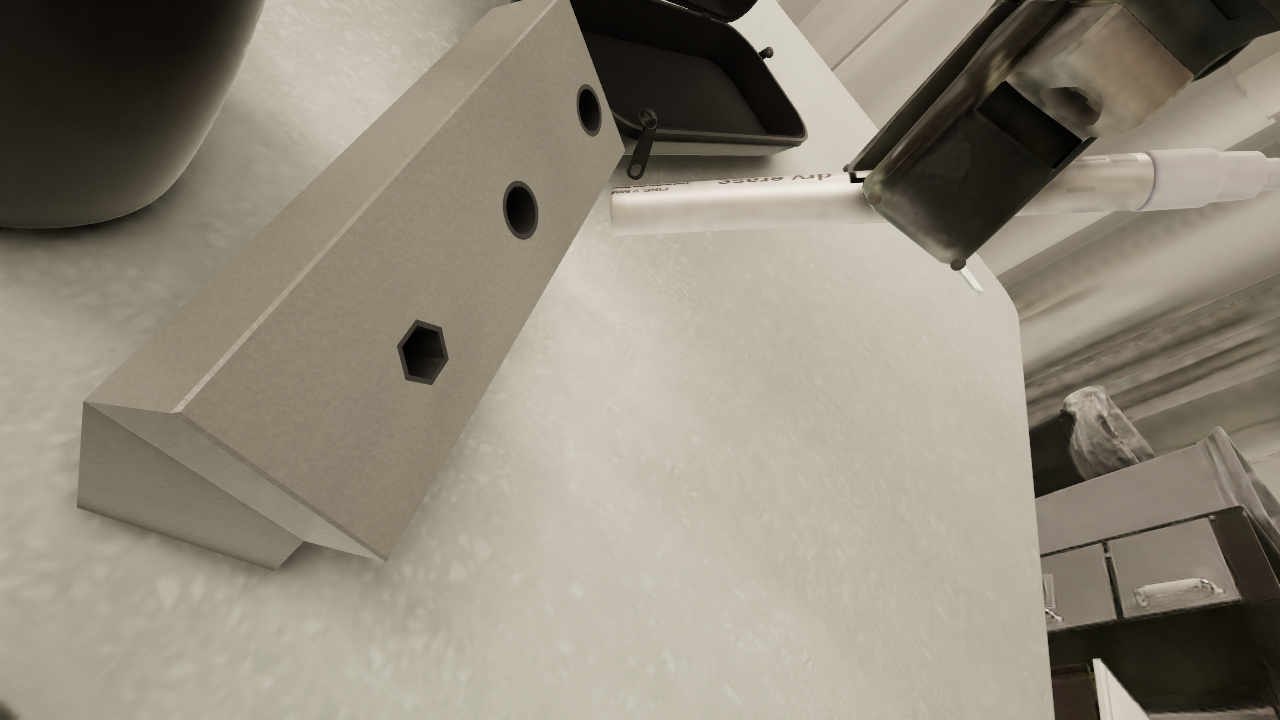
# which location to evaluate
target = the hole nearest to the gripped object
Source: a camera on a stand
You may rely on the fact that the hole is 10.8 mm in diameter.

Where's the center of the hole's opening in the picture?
(521, 210)

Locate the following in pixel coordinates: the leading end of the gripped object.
(614, 211)

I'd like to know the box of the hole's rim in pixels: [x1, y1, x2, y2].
[506, 186, 535, 234]

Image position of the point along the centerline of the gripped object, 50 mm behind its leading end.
(859, 197)

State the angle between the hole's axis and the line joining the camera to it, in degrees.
53 degrees

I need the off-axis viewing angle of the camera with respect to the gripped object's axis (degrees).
77 degrees

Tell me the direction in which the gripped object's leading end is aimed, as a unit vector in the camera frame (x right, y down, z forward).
[-0.98, 0.01, 0.19]

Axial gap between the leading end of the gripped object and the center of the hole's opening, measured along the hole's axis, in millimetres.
24.0 mm

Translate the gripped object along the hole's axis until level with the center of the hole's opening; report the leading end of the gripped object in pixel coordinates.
(522, 218)

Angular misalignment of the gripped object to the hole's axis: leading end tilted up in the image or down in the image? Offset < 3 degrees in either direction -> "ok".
ok

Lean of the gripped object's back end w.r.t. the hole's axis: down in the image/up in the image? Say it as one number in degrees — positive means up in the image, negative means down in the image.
-1

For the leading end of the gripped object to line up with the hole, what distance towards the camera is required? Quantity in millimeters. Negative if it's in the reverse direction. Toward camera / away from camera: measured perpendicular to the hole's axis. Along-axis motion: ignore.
0.2

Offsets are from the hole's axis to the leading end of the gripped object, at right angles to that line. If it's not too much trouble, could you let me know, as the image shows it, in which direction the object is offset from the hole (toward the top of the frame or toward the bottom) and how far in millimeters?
Toward the bottom of the frame, 1.8 mm

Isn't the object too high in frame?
No

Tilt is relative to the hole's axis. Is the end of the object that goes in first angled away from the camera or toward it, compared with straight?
toward

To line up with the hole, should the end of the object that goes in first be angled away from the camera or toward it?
away
